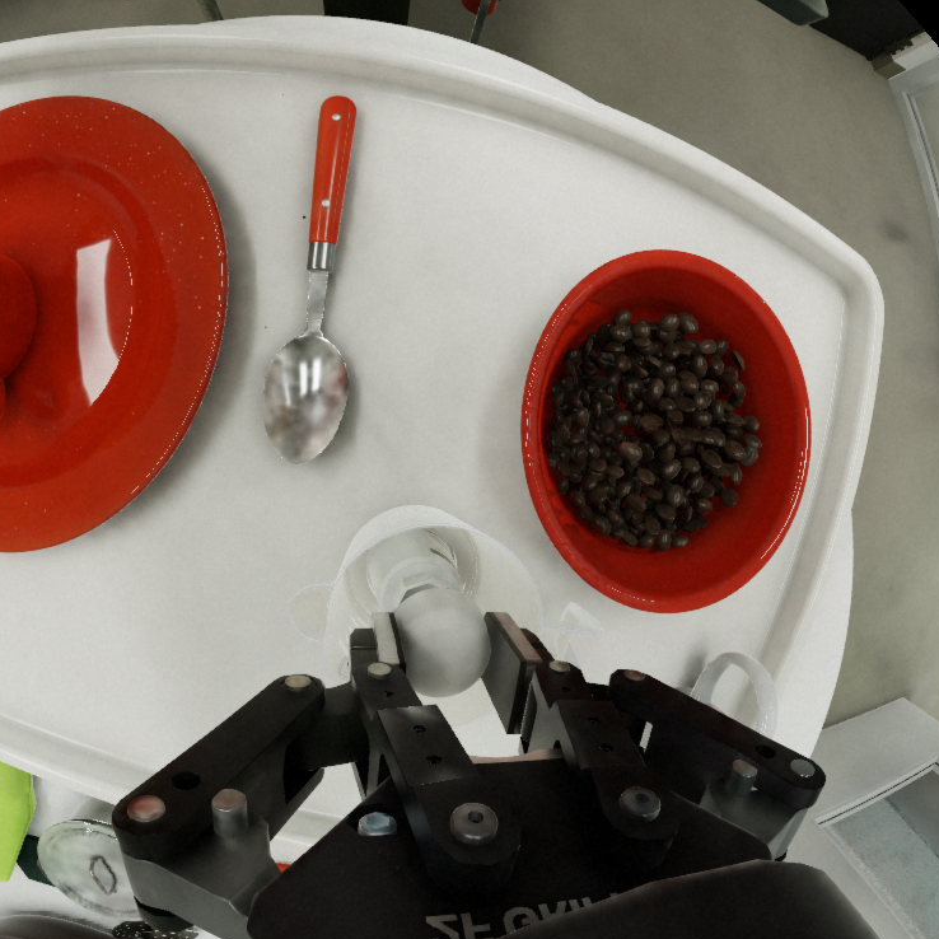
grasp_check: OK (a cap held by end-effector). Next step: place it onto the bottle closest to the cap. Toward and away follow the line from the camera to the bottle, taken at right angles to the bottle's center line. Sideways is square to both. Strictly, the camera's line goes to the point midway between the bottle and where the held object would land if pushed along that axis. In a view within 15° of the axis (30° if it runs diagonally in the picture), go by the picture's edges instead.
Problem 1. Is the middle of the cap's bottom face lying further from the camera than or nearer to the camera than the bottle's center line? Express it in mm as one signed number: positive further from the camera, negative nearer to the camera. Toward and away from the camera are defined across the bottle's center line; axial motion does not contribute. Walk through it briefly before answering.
Leading end at x=435, y=636, bottle at x=425, y=611
Gap along the axis ≈ 41.4 mm
Pushed straight on, it lands at x=421, y=594
Its miss has a component of 18.2 px nearer to the camera
Scale that way ≈ 2.43 px/mm
Offset = 18.2 / 2.43 = 7.5 mm
=> -7.5
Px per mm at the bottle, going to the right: 2.6
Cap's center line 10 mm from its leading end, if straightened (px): x=440, y=650
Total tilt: 2 degrees
